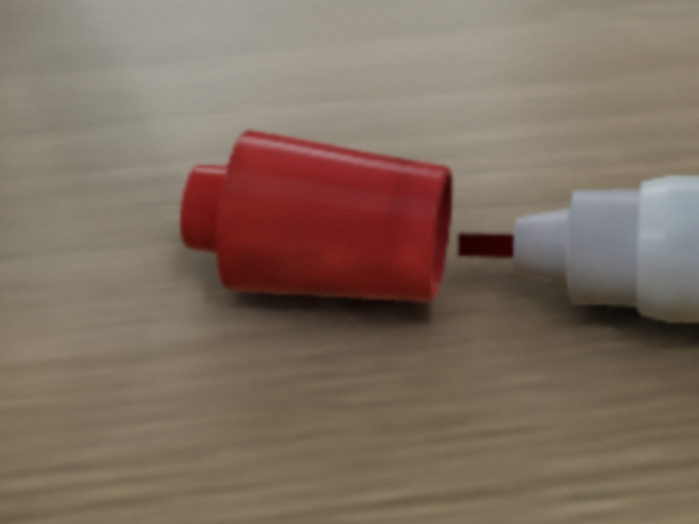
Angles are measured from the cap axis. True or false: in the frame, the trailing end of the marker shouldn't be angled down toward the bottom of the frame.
False
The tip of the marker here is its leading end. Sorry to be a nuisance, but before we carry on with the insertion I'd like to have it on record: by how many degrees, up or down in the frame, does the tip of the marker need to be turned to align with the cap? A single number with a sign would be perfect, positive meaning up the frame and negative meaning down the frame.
+5°
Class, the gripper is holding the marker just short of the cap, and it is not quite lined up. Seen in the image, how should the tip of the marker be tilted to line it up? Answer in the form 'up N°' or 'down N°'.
up 5°
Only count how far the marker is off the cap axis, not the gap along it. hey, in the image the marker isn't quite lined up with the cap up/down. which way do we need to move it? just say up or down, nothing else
up
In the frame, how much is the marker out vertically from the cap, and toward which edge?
0.9 mm, toward the bottom edge
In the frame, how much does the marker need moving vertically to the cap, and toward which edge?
0.9 mm, toward the top edge
